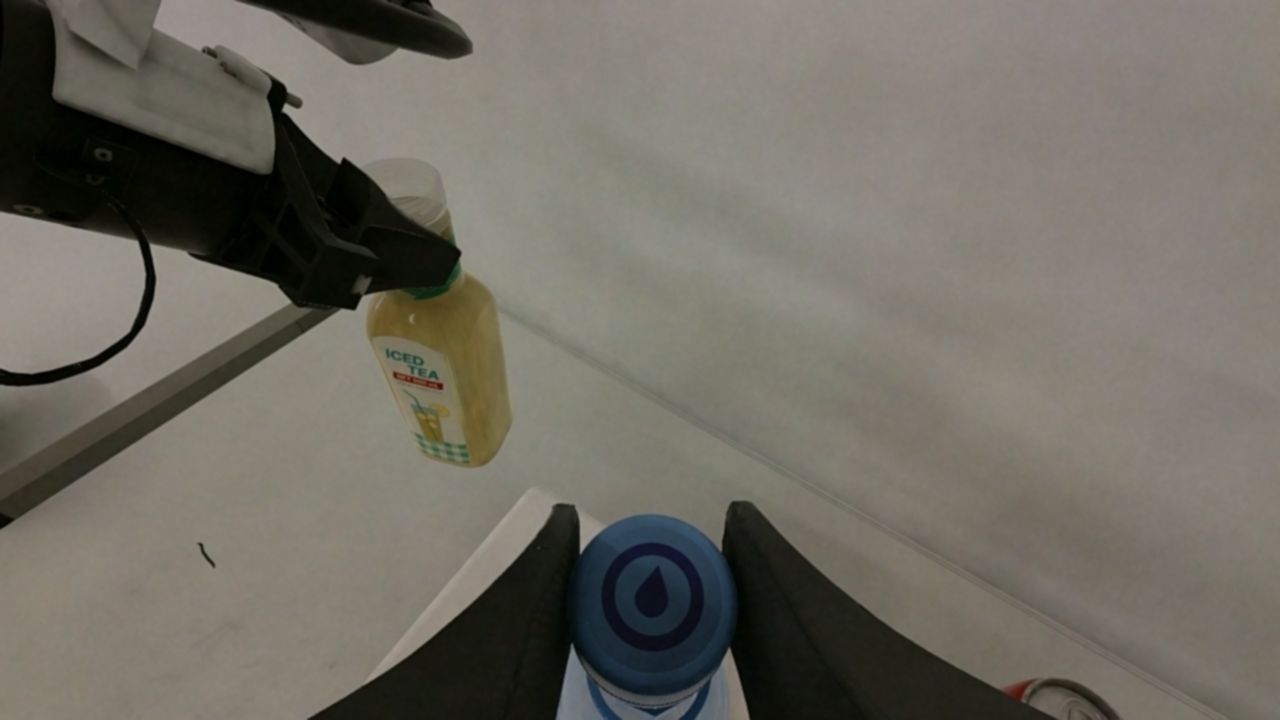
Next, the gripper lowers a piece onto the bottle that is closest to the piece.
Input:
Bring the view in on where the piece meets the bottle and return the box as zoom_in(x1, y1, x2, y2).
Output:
zoom_in(500, 460, 760, 720)
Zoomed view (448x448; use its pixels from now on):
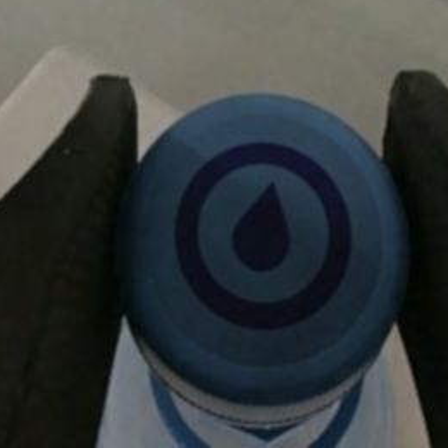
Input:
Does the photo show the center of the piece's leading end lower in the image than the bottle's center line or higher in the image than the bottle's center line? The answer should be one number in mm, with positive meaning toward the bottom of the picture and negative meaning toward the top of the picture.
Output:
-0.9
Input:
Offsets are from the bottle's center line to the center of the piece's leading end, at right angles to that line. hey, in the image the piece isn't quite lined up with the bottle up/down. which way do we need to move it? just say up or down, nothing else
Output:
down
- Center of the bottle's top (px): (262, 334)
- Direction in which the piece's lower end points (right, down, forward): [-0.02, 0.63, 0.77]
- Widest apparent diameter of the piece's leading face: 300 px
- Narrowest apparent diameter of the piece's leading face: 274 px
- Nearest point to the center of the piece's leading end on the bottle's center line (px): (282, 272)
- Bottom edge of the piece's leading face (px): (260, 428)
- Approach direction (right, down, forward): [-0.05, 0.64, 0.76]
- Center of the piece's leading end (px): (258, 263)
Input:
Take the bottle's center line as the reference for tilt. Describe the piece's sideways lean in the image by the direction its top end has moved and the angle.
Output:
Left, 1.7°
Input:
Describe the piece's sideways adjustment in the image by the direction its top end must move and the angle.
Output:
Right, 1.7°
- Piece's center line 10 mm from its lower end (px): (261, 239)
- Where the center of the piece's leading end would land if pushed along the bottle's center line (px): (242, 327)
